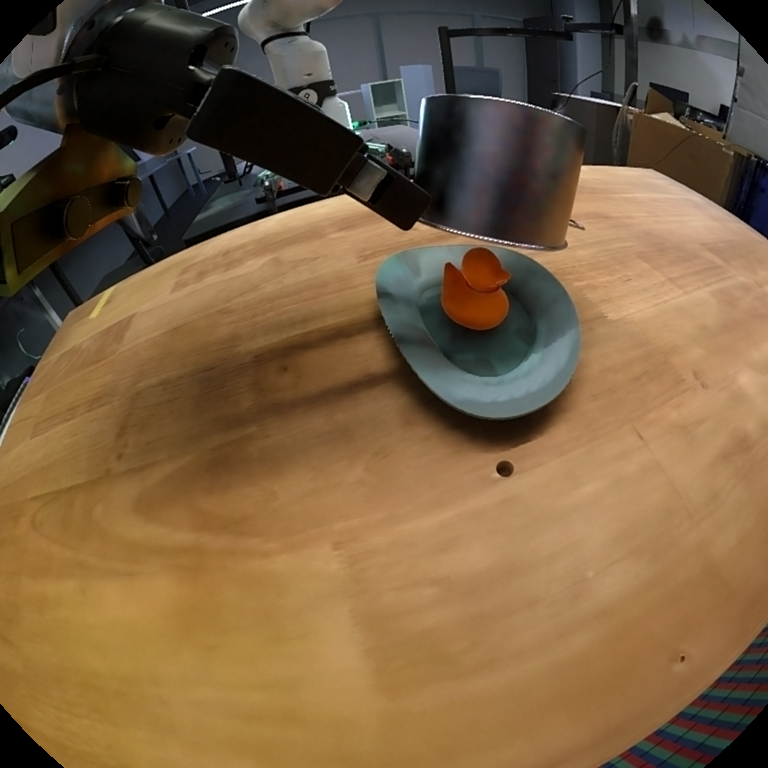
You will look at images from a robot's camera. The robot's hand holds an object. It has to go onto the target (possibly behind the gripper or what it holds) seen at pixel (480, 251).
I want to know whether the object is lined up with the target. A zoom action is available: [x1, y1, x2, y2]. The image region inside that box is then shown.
[370, 90, 640, 360]
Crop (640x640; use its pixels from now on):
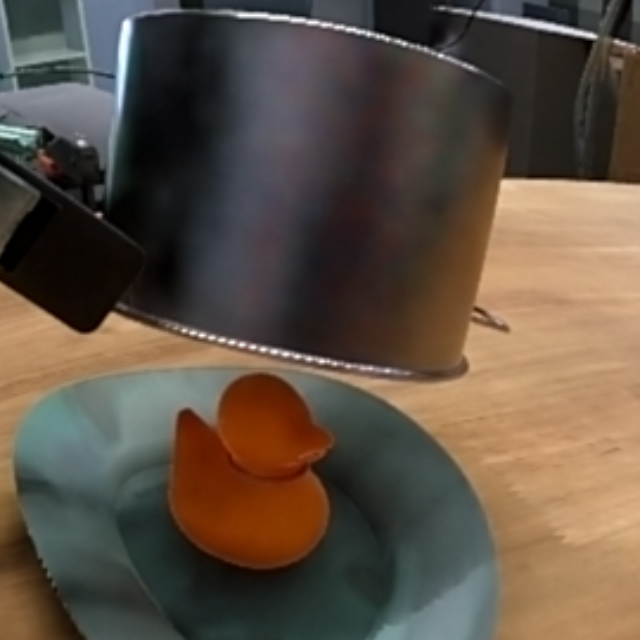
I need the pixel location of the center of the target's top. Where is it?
(261, 381)
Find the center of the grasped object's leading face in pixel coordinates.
(278, 316)
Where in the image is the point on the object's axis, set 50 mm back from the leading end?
(309, 121)
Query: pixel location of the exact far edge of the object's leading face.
(271, 284)
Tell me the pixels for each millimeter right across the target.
4.1
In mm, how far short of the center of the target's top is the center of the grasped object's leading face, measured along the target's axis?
13.2 mm
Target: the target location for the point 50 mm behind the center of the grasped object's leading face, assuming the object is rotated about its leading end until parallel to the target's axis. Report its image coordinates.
(275, 120)
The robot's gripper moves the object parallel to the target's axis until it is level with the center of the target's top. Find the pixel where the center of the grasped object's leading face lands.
(277, 362)
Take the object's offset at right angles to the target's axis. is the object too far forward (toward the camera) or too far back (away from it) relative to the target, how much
too far back, 11.0 mm
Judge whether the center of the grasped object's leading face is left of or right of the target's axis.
right
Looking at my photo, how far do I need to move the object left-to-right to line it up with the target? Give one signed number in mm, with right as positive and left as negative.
-4.0 mm
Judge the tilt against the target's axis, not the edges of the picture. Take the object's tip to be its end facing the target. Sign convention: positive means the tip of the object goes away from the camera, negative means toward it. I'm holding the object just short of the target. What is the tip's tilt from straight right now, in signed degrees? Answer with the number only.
-12
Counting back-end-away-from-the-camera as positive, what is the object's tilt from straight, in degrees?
12 degrees
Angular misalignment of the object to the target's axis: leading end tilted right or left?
left
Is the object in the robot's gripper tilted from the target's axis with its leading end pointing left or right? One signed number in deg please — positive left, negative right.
+9
